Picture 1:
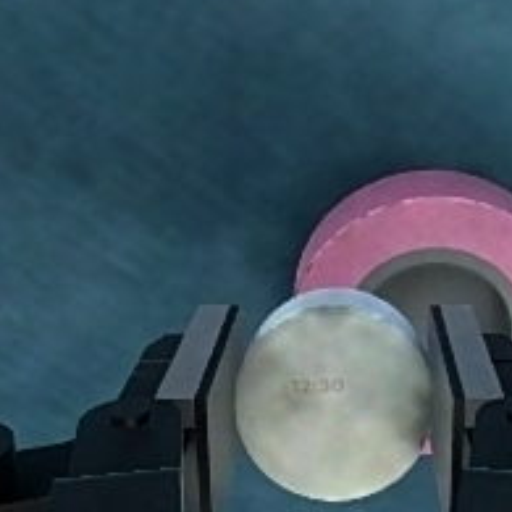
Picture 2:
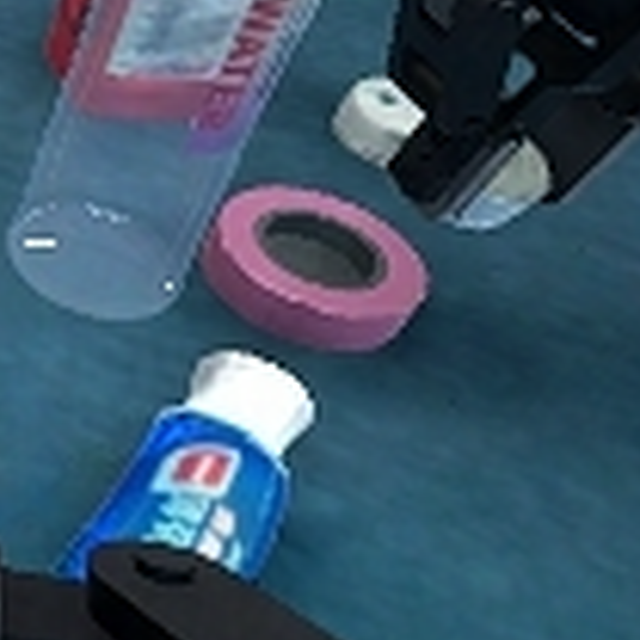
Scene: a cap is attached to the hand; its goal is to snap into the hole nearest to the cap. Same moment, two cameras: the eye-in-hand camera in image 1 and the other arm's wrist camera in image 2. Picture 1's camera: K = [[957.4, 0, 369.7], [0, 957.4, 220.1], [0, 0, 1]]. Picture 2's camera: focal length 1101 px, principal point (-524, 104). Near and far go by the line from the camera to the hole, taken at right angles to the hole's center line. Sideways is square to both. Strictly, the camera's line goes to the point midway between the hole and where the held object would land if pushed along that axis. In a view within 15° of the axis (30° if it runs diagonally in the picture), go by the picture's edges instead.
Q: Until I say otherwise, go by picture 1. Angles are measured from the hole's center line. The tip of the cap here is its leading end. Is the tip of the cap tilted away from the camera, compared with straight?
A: Yes
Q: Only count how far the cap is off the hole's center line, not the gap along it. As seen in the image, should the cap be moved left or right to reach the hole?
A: Right
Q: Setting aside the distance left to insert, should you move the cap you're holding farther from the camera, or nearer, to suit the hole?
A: Farther
